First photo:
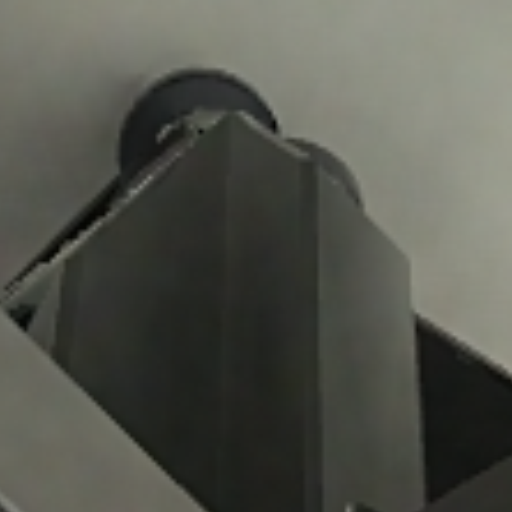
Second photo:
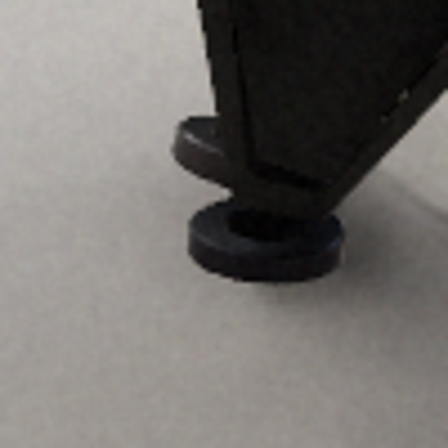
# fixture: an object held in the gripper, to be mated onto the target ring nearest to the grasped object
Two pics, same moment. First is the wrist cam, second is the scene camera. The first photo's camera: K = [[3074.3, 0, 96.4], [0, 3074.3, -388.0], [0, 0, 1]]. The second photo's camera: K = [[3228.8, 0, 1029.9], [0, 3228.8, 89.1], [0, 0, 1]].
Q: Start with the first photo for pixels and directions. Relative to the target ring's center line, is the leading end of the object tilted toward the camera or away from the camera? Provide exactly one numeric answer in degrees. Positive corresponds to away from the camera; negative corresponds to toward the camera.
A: -12
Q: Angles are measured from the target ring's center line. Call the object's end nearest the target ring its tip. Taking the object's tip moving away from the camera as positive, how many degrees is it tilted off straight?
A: -12°
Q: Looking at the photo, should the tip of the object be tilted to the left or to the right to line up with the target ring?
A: To the left.
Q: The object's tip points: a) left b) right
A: b
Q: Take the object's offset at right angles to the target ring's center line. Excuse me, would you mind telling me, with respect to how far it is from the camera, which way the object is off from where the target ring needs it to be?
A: Too far from the camera
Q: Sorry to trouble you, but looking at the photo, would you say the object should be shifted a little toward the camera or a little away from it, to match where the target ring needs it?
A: toward
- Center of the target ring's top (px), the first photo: x=200, y=156
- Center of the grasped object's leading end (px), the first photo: x=281, y=209
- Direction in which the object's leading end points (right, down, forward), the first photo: [0.07, -0.30, 0.95]
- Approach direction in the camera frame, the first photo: [-0.01, -0.09, 1.00]
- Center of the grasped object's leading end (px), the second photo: x=244, y=173
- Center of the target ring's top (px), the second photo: x=268, y=224
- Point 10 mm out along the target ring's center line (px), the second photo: x=279, y=72
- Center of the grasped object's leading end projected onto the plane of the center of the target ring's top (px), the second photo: x=243, y=190
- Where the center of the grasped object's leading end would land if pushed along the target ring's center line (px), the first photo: x=280, y=203
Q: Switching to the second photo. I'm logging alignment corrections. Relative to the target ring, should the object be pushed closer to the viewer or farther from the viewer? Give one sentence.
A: It should be pushed closer to the viewer.
